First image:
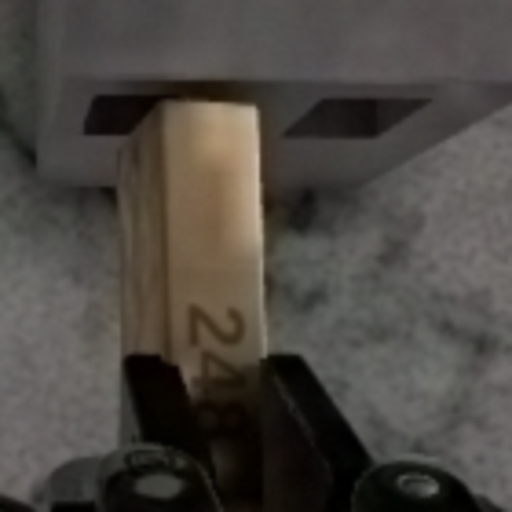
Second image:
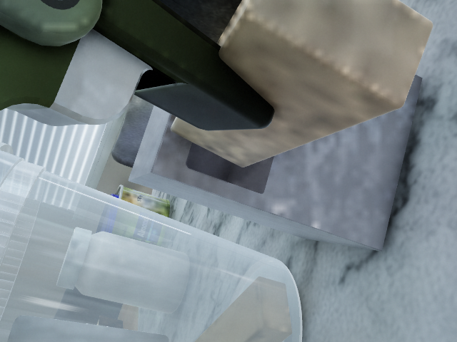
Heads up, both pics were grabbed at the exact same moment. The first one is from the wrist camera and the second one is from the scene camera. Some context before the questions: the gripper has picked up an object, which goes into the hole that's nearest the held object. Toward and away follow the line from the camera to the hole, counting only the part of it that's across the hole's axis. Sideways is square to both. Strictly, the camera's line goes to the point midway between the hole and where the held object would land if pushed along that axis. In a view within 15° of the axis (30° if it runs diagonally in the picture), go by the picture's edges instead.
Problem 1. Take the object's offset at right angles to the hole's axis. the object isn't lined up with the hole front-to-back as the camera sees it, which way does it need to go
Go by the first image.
back, away from the camera
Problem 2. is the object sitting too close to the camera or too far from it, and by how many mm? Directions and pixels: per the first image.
too close to the camera, 7 mm
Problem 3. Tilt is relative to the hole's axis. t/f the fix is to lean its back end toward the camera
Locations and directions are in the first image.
false
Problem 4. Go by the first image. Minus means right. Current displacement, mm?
-7 mm
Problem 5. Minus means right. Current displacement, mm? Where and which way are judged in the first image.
-7 mm
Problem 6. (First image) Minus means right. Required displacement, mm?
7 mm
